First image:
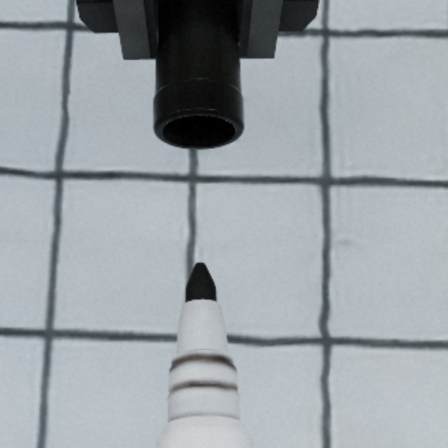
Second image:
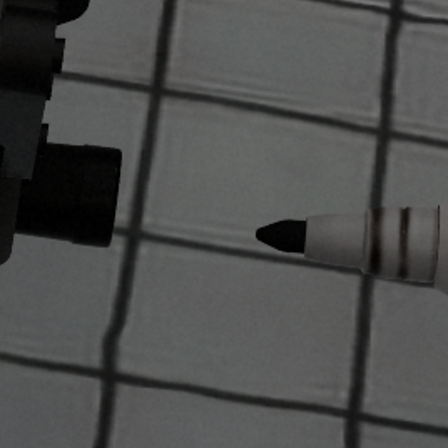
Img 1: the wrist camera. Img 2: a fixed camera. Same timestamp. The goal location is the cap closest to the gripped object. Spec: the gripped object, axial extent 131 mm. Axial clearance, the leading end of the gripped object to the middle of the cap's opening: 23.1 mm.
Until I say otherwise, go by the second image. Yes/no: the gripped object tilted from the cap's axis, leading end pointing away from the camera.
Yes
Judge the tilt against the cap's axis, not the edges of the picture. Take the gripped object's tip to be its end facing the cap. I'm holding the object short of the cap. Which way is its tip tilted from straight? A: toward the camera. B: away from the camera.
B
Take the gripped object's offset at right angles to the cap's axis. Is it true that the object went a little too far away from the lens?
Yes
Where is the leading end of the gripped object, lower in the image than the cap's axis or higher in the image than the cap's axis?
Lower
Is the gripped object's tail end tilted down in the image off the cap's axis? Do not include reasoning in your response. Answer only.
No
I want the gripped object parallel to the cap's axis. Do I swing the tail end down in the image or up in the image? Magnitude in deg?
3° down
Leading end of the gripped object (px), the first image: (200,263)
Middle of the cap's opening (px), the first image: (198,132)
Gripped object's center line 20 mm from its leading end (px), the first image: (202,373)
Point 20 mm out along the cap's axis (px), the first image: (200,238)
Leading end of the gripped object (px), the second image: (255,233)
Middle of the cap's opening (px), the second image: (116,198)
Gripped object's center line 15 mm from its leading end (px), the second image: (348,239)
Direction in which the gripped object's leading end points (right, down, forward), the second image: [-1.00, -0.07, -0.05]
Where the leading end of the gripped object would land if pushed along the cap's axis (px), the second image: (113,216)
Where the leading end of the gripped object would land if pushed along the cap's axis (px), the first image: (198,141)
